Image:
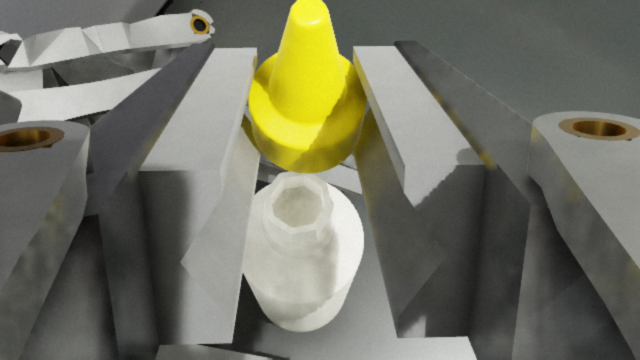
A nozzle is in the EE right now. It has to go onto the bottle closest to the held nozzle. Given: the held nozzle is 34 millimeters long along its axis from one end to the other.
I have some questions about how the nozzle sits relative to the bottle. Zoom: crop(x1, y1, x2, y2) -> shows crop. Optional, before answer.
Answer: crop(170, 0, 500, 330)
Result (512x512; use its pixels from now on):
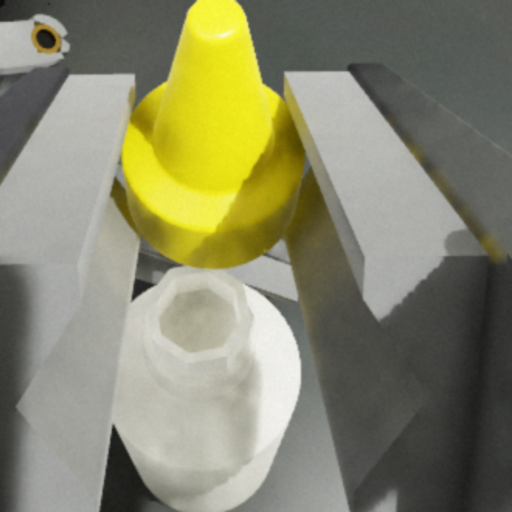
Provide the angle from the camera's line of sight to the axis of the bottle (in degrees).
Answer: 16 deg
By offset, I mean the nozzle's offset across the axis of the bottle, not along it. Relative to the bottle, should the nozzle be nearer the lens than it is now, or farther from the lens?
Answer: Nearer
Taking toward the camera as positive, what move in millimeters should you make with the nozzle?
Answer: 5.9 mm
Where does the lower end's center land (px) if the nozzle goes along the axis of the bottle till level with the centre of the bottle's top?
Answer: (211, 272)
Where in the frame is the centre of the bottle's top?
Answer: (198, 311)
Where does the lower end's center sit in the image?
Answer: (212, 194)
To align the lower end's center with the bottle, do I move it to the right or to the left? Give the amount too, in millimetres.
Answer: left, 2.0 mm
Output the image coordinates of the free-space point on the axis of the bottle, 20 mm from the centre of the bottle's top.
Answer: (196, 267)
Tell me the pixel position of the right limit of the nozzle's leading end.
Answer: (297, 193)
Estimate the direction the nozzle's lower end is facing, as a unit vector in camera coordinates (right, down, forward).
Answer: [-0.03, 0.38, 0.92]
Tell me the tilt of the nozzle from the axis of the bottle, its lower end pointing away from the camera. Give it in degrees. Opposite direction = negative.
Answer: -5
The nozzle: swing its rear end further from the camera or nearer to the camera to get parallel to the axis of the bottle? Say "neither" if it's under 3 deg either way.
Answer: nearer
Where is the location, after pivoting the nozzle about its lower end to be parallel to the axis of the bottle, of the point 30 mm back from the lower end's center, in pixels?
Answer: (213, 65)
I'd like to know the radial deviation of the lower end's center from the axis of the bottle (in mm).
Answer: 6.2 mm
